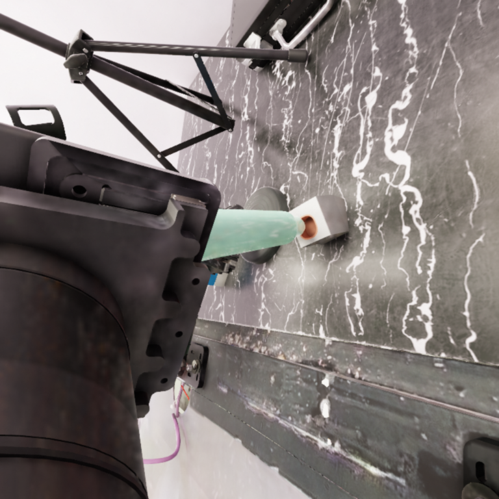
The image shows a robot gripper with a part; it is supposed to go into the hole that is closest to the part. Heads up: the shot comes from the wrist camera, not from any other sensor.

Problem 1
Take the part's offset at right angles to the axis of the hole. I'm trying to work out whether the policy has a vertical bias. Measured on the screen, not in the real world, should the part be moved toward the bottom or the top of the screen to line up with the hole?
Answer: Bottom
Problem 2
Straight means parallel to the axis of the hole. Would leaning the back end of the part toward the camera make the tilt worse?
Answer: Yes
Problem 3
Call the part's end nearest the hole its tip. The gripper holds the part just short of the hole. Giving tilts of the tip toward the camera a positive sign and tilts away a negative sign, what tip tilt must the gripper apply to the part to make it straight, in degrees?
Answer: +13.3°
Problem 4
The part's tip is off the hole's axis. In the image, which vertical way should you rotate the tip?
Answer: Up
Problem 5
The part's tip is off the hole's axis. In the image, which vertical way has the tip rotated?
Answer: Down
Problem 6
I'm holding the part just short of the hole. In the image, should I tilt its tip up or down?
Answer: Up
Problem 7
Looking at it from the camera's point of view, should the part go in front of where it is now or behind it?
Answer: front
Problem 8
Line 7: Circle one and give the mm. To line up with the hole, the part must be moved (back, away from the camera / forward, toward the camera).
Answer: Forward, toward the camera, 8.6 mm
